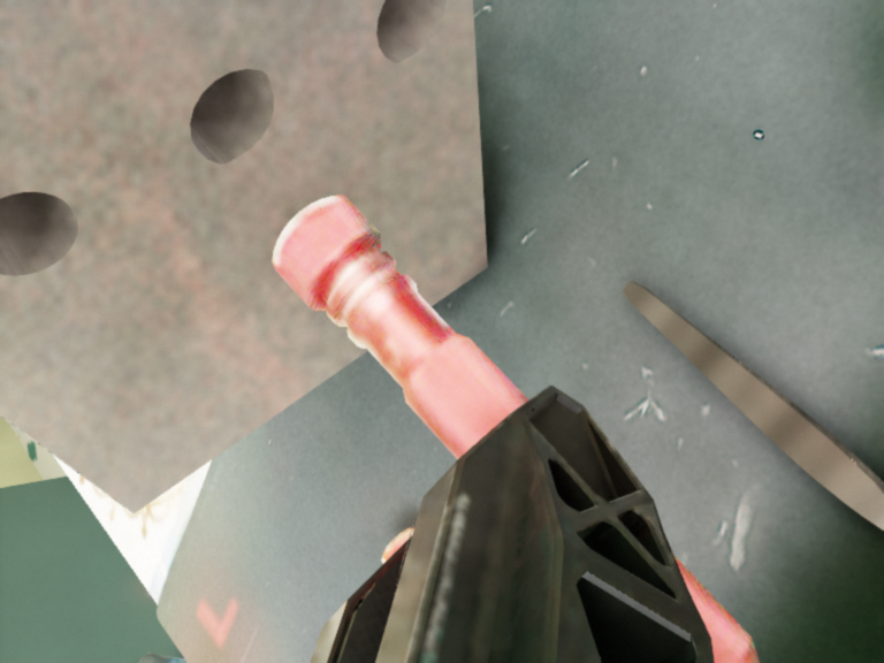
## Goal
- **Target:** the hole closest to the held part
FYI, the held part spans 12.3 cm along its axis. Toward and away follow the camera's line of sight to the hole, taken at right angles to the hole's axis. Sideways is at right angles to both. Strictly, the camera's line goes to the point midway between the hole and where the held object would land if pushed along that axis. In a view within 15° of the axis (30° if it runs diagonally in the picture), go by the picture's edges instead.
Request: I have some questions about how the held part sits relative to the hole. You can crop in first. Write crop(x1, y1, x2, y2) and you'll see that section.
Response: crop(50, 0, 570, 520)
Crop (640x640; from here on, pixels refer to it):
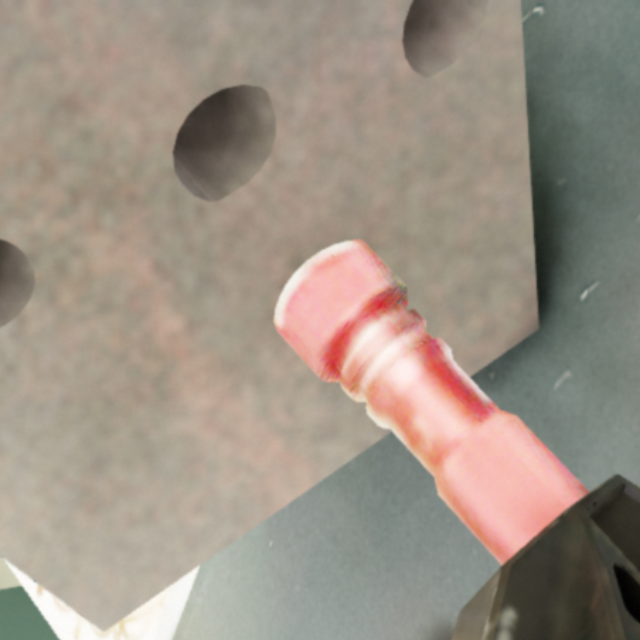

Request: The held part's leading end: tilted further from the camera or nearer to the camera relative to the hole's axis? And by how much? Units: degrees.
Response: Nearer, 11 degrees

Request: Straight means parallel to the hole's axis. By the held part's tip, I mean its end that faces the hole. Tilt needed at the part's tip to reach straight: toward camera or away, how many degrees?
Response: Away, 11°

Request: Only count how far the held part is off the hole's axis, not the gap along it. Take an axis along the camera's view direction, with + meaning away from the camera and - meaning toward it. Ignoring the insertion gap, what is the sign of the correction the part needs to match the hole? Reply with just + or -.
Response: -

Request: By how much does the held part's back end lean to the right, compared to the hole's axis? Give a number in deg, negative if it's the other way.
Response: 0

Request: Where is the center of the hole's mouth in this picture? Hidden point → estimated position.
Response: [226, 143]

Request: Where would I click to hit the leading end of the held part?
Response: [315, 283]

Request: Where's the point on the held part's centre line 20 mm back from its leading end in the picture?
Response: [419, 397]

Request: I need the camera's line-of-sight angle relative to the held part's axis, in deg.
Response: 62 degrees

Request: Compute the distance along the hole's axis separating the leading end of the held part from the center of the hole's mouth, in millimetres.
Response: 23.4 mm

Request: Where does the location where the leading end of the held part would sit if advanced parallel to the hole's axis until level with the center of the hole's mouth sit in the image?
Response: [222, 181]
